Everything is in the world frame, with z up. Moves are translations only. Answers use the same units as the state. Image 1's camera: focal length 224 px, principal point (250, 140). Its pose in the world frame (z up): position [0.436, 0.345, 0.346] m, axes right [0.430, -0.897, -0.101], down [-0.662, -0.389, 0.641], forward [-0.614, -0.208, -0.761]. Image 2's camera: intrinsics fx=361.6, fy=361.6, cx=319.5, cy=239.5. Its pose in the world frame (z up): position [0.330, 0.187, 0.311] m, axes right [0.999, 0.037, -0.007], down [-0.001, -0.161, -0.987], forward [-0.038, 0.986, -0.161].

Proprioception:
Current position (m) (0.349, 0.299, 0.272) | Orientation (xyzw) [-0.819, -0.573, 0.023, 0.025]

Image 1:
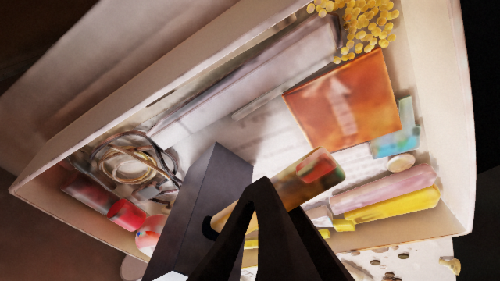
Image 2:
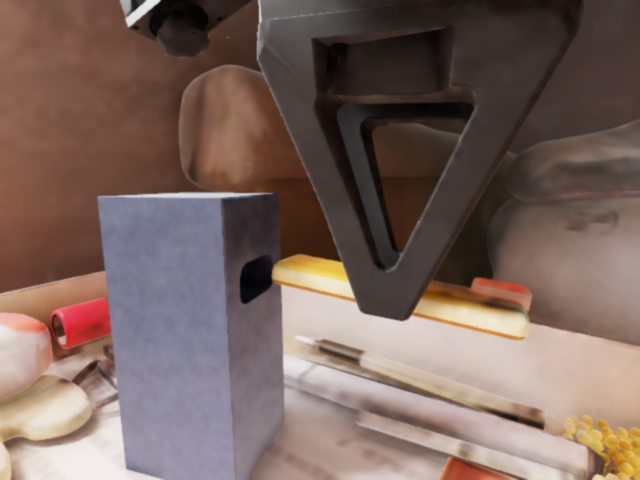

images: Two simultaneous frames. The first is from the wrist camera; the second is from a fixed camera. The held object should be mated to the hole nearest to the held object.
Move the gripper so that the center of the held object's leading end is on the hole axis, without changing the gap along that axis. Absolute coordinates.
(0.348, 0.296, 0.269)
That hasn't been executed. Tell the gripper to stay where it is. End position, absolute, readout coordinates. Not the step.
(0.349, 0.299, 0.272)
